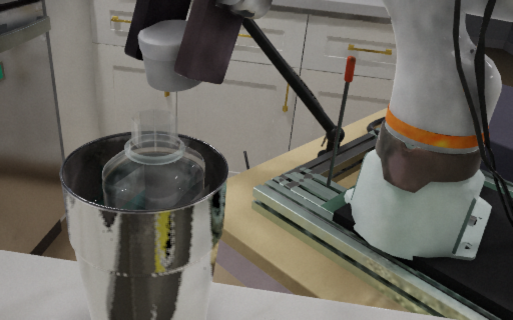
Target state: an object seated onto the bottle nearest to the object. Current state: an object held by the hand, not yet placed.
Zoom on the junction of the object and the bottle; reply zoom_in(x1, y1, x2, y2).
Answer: zoom_in(80, 0, 260, 180)
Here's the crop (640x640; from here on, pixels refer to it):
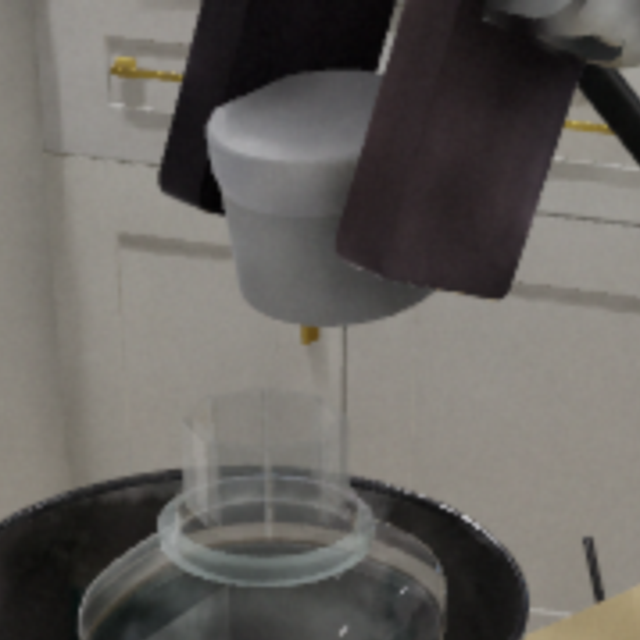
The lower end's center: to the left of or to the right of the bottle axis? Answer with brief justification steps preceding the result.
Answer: Lower end at (344, 273), bottle at (266, 417)
Gap along the axis ≈ 14.8 mm
Pushed straight on, it lands at (343, 397)
Its miss has a component of 76.9 px right
Scale that way ≈ 9.02 px/mm
Offset = 76.9 / 9.02 = 8.5 mm
Answer: Right
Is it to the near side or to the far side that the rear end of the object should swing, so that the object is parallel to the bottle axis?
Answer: Far side
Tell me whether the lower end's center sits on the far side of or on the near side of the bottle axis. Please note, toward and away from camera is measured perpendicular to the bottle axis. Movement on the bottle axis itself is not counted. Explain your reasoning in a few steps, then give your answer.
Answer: Lower end at (344, 273), bottle at (266, 417)
Gap along the axis ≈ 14.8 mm
Pushed straight on, it lands at (343, 397)
Its miss has a component of 21.8 px to the far side
Scale that way ≈ 3.43 px/mm
Offset = 21.8 / 3.43 = 6.4 mm
Answer: Far side
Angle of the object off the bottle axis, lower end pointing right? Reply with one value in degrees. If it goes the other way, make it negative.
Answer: 9
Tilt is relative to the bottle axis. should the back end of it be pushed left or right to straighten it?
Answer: right
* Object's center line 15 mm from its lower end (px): (324, 148)
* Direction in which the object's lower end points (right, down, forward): [0.02, 0.76, 0.65]
